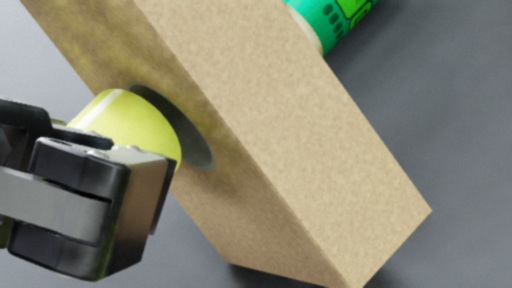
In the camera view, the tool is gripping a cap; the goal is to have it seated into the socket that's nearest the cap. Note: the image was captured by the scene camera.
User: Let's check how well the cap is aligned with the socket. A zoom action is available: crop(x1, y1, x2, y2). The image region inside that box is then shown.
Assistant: crop(60, 0, 240, 180)
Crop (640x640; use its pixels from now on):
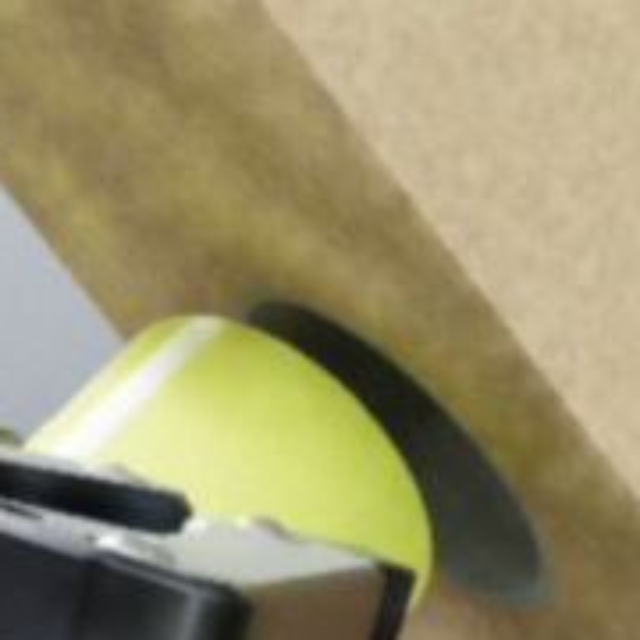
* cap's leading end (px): (274, 472)
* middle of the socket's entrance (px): (392, 448)
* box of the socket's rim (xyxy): [246, 300, 540, 593]
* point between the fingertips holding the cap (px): (159, 617)
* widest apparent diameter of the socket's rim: 395 px
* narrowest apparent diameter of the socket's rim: 125 px
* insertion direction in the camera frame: [0.66, -0.67, 0.34]
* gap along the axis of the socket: 9 mm
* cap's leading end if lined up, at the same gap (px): (319, 521)
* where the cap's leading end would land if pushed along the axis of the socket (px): (347, 399)
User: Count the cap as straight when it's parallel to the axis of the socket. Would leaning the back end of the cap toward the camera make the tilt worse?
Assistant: Yes
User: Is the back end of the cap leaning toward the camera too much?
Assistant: Yes
